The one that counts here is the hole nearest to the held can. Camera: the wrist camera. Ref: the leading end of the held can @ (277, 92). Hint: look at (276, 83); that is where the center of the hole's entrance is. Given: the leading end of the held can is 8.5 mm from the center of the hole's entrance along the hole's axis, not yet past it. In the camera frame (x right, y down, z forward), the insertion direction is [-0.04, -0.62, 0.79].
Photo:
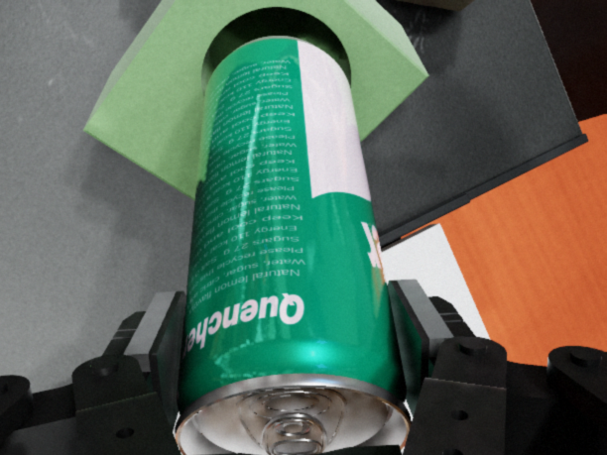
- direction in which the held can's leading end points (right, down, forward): [-0.04, -0.74, 0.67]
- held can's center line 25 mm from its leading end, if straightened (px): (279, 124)
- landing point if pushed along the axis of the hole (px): (277, 82)
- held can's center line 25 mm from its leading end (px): (279, 135)
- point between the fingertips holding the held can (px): (288, 325)

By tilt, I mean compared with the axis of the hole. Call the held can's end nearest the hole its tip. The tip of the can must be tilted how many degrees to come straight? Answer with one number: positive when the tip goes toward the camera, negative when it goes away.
-10°

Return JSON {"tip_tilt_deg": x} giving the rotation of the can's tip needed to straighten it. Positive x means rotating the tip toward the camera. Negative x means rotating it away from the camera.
{"tip_tilt_deg": -10}
